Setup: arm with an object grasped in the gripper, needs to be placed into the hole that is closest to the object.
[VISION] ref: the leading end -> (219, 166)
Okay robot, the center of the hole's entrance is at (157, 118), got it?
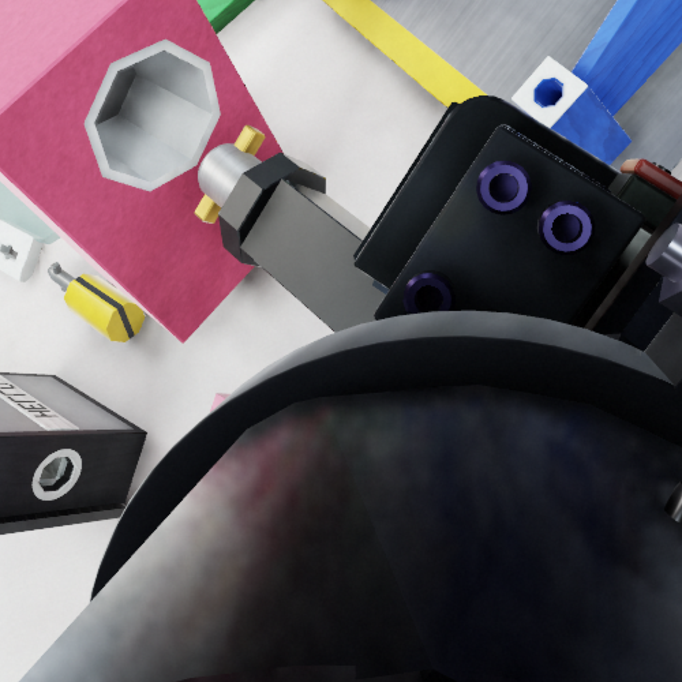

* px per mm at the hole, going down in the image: 3.9
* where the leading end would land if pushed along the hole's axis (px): (193, 151)

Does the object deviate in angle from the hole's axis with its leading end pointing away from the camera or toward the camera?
toward

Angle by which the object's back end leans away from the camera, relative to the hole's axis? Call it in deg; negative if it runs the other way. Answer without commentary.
5

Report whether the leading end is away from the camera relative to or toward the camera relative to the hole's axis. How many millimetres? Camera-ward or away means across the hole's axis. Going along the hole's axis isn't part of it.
away, 16.3 mm

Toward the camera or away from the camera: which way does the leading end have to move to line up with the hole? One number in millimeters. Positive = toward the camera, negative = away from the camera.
16.3
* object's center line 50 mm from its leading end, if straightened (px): (352, 245)
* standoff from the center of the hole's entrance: 11.6 mm

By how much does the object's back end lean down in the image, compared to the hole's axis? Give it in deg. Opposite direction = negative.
7

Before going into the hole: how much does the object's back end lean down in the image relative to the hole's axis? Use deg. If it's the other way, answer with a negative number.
7
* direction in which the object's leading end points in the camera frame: [-0.68, -0.54, 0.49]
